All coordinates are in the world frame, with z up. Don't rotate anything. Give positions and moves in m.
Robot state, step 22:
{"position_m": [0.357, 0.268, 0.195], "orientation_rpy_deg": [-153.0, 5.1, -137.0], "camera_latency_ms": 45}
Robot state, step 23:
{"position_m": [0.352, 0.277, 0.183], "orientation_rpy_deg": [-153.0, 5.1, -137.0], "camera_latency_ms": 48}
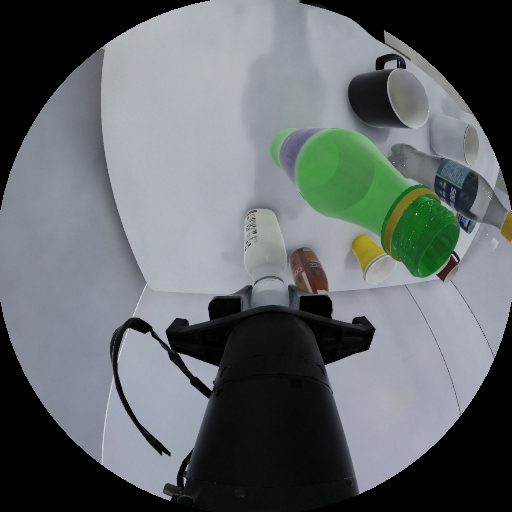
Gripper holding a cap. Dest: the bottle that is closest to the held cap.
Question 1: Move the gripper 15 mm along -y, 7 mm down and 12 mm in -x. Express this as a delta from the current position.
[-0.012, -0.015, -0.007]
